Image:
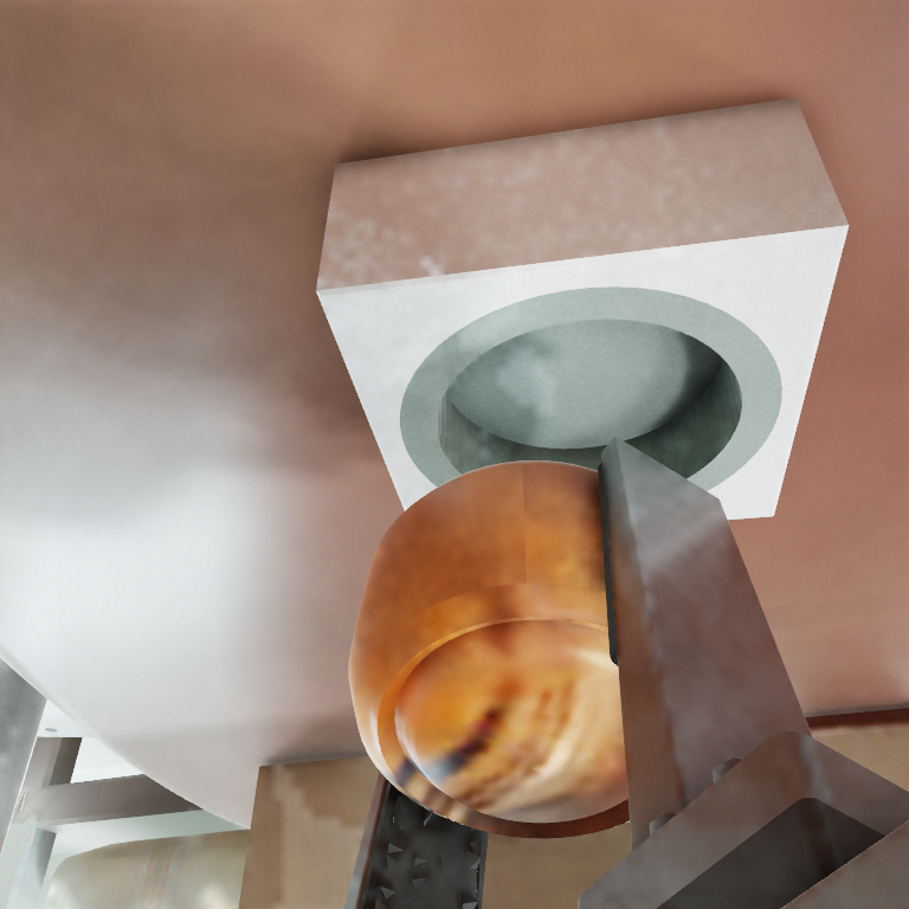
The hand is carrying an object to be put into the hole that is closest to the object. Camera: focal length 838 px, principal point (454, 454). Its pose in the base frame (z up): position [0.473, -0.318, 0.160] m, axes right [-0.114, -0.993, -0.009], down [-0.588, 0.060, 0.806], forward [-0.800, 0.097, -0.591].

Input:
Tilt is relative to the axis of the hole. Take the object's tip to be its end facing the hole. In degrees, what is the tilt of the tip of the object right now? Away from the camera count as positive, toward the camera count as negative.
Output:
+22.6°
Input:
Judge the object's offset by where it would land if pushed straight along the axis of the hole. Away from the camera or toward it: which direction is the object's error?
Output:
Away from the camera.
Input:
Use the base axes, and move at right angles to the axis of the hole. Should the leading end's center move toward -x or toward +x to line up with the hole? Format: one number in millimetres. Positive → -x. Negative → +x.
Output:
-4
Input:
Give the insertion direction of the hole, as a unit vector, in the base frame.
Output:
[0.00, 0.00, -1.00]
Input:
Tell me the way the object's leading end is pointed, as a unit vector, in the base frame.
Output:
[-0.38, 0.00, -0.92]
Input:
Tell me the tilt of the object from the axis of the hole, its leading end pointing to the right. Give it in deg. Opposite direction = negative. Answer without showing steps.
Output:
-0.4
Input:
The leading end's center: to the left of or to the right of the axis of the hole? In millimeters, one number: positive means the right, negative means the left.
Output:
-14
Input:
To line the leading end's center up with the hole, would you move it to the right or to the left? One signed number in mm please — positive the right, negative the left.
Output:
+14
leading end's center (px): (532, 588)
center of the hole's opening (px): (586, 427)
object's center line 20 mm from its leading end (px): (534, 658)
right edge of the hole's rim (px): (741, 414)
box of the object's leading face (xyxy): [380, 457, 689, 696]
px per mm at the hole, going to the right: 4.4
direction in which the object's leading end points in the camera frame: [0.06, -0.52, 0.85]
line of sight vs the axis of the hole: 52.3°
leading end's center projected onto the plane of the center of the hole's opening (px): (524, 442)
